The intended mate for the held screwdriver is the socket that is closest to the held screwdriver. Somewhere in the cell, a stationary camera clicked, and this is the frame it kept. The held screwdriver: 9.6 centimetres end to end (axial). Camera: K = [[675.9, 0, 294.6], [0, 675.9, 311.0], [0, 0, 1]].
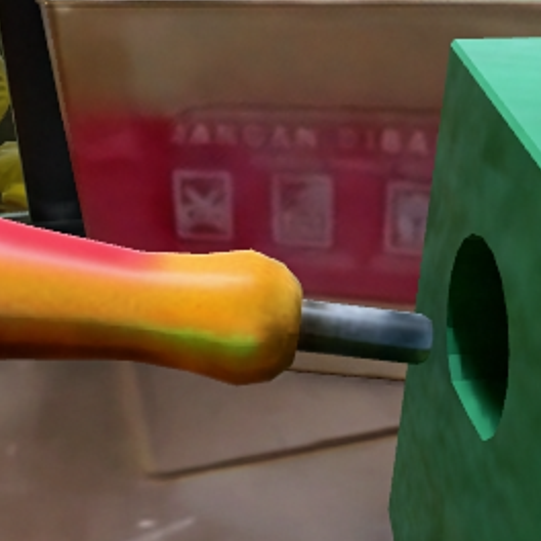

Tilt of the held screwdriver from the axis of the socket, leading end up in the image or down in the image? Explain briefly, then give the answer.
Leading end at [425, 340]
30 mm back along its center line: [181, 310]
If it were straight, that would be at [181, 347]
The difference has a component of 36.1 px up in the image
At about 8.31 px/mm, that's 36.1 / 8.31 = 4.3 mm
Its back end leans asin(4.3 / 30) = 8° that way, so its leading end points down in the image
Answer: down
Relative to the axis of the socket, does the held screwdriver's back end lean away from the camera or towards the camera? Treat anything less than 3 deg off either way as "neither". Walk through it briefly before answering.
If it were straight, the held screwdriver would be seen about 77° from end-on
It's seen about 73° from end-on
Its back end leans 77 - 73 = 4° towards the camera, so its leading end points away from the camera
Answer: towards
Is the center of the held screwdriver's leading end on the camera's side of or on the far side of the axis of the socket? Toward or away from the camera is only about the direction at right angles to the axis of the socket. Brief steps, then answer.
Leading end at [425, 340], socket at [473, 338]
Gap along the axis ≈ 3.1 mm
Pushed straight in, it lands at [450, 339]
Its miss has a component of 22.4 px away from the camera
Scale that way ≈ 2.37 px/mm
Offset = 22.4 / 2.37 = 9.5 mm
Answer: far side
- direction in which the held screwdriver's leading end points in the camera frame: [0.99, 0.12, 0.10]
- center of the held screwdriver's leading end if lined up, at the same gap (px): [445, 338]
